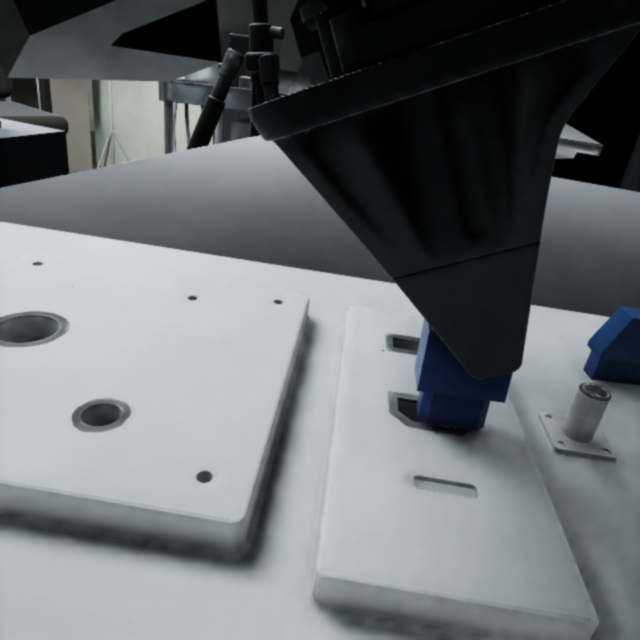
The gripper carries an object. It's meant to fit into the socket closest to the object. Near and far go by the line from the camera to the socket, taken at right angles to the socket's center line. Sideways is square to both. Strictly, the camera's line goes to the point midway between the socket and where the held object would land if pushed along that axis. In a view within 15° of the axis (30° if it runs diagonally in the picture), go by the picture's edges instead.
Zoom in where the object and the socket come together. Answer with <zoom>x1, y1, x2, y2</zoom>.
<zoom>360, 310, 530, 480</zoom>
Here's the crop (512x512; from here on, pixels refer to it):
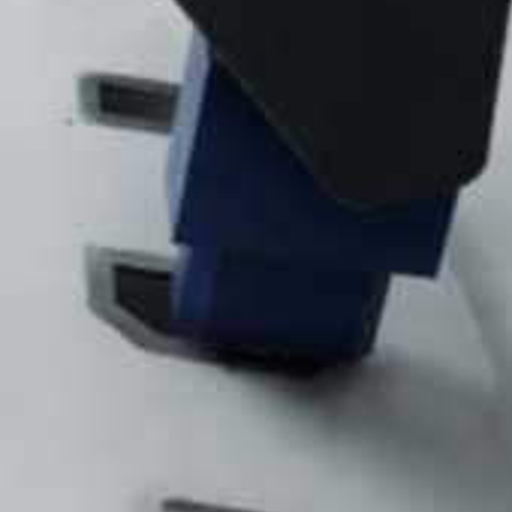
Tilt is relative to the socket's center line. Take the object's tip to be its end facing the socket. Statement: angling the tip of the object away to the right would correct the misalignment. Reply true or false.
false
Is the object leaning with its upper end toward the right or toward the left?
Its upper end is leaning toward the left.
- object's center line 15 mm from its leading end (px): [305, 175]
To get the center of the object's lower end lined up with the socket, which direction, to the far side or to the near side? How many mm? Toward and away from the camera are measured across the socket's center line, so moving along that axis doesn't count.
far side, 2.1 mm
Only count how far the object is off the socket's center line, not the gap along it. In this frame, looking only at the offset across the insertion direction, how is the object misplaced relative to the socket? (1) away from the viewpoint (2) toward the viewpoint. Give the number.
2
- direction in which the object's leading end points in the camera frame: [-0.10, 0.91, 0.40]
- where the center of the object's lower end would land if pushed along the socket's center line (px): [266, 340]
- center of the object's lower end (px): [270, 326]
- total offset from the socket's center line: 5.1 mm
